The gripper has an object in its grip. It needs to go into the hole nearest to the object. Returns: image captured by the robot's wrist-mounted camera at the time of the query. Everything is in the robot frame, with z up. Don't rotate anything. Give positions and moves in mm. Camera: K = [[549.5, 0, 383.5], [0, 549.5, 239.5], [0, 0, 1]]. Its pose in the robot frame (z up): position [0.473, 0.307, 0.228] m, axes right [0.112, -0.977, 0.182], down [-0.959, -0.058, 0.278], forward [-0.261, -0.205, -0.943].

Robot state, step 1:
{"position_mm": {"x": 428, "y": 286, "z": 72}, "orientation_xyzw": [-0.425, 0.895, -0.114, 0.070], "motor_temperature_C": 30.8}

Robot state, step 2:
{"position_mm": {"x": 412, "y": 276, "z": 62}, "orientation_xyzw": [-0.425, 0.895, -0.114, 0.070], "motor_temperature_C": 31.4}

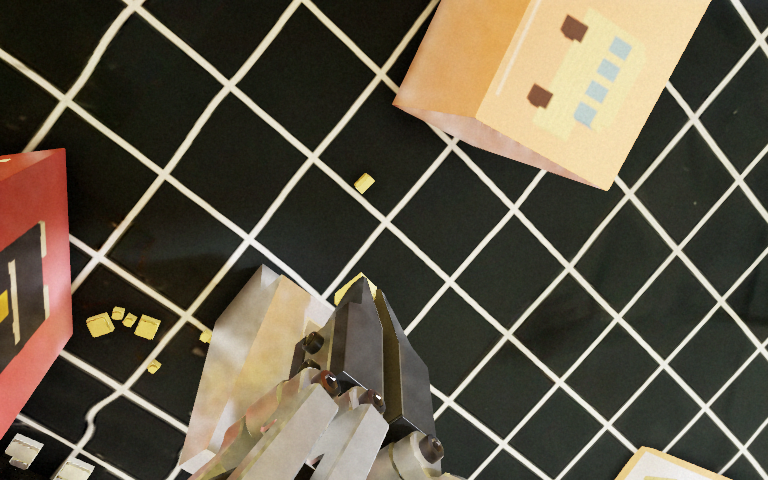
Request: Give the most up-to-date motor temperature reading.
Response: 31.4 C

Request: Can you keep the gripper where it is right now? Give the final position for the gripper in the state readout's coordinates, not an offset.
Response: {"x": 412, "y": 276, "z": 62}
